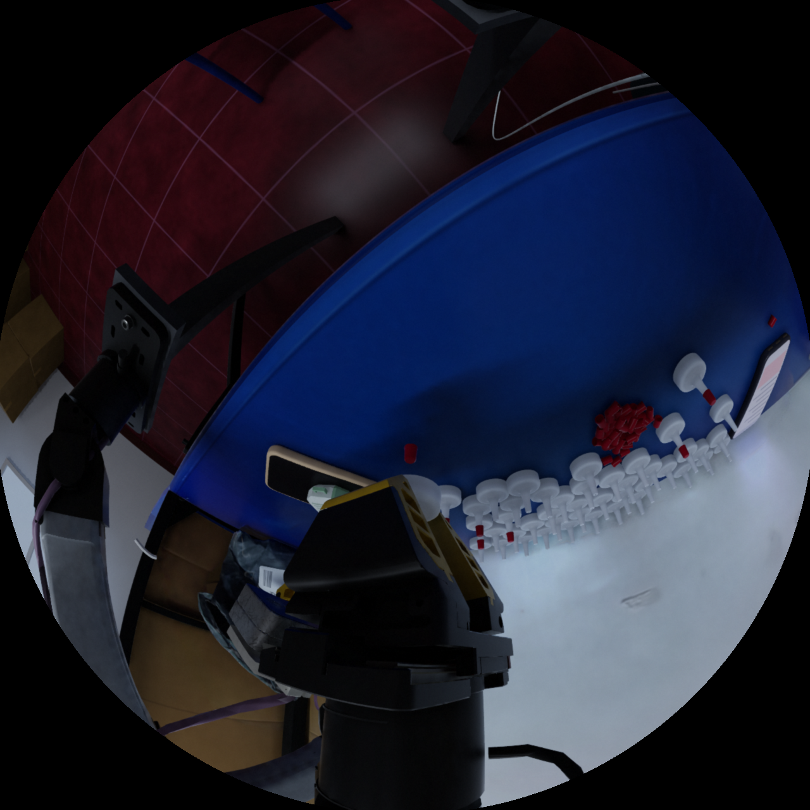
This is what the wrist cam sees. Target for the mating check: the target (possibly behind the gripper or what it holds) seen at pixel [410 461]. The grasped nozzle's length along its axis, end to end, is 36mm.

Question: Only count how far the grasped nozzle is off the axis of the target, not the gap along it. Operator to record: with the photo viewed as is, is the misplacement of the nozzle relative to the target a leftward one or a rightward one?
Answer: Rightward
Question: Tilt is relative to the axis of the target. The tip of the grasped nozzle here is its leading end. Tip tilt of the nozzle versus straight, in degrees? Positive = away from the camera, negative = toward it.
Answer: +5°
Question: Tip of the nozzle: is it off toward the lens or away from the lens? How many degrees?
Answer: Away from the lens, 5°
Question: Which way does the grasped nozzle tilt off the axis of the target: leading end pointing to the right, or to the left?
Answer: right
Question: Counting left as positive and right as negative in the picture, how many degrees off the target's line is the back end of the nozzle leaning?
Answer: 3°
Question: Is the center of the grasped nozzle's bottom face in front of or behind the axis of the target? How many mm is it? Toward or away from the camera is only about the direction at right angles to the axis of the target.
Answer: in front, 5.9 mm
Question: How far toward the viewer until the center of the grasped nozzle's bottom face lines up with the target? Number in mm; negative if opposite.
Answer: -5.9
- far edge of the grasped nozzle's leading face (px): (410, 507)
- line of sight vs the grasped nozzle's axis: 56°
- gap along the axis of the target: 25.1 mm
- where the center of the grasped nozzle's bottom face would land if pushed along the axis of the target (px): (413, 455)
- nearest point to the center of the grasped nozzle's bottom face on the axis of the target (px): (407, 497)
